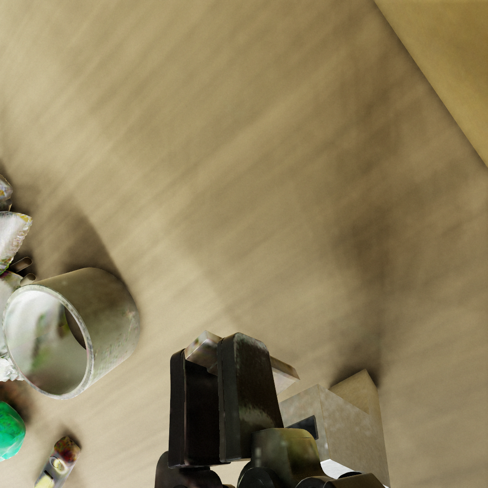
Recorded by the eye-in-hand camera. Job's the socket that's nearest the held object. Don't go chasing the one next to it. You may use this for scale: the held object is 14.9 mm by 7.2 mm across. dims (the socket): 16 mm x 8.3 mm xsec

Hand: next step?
Tilt the held object's back end 4.8° toward the top of the picture and 10.4° away from the viewer, pivoting on its leading end. Turn it 14.0° clockwise, as seen from its back end. Move the held object 15 mm toward the bottom of the picture and 7 mm toward the viewer. Then push it straight in.

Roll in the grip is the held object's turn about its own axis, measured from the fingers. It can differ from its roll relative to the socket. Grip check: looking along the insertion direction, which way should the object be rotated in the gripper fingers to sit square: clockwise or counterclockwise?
Clockwise

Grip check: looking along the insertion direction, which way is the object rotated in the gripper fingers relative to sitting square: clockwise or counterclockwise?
Counterclockwise
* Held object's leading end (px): (285, 383)
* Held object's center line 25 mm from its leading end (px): (248, 367)
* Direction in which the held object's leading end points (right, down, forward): [0.67, 0.50, 0.55]
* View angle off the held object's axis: 38.4°
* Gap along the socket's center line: 11 mm
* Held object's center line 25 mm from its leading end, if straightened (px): (244, 359)
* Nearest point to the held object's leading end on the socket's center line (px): (282, 424)
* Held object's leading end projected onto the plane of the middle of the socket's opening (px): (301, 392)
